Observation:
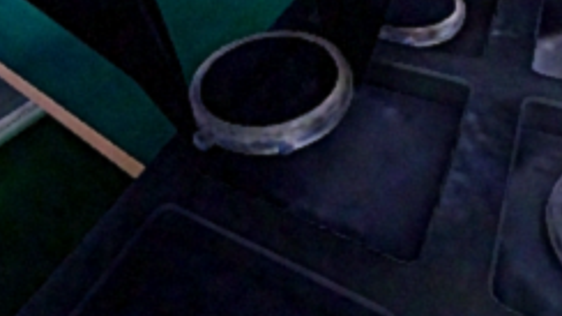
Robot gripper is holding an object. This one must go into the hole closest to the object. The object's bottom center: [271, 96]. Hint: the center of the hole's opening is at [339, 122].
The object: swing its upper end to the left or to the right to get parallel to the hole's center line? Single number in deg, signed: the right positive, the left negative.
4

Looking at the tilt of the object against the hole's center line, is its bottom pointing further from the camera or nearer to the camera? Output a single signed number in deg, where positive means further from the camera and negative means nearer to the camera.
-1

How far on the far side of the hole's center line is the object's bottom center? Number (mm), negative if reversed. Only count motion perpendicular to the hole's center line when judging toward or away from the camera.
0.4
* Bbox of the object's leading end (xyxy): [195, 49, 351, 158]
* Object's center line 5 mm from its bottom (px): [268, 83]
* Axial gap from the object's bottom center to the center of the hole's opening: 11.0 mm
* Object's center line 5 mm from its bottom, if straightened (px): [270, 83]
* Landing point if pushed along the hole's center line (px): [274, 124]
